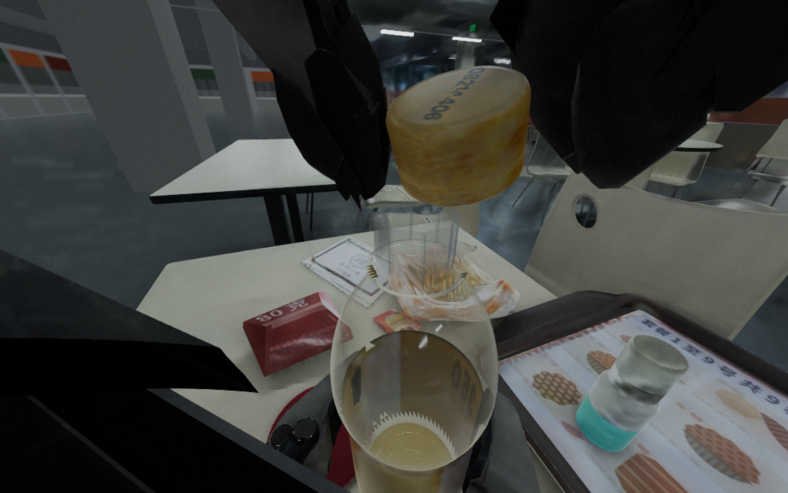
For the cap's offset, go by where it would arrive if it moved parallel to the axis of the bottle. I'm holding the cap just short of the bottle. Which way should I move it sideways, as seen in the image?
Left.

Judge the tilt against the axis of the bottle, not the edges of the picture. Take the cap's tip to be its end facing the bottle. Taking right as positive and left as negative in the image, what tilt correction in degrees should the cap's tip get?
-11°

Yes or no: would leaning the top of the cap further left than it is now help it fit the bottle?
no

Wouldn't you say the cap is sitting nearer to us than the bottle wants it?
No

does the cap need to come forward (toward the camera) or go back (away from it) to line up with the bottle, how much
forward, 2.0 mm

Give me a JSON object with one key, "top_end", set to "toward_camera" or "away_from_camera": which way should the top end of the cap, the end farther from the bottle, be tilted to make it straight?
{"top_end": "away_from_camera"}
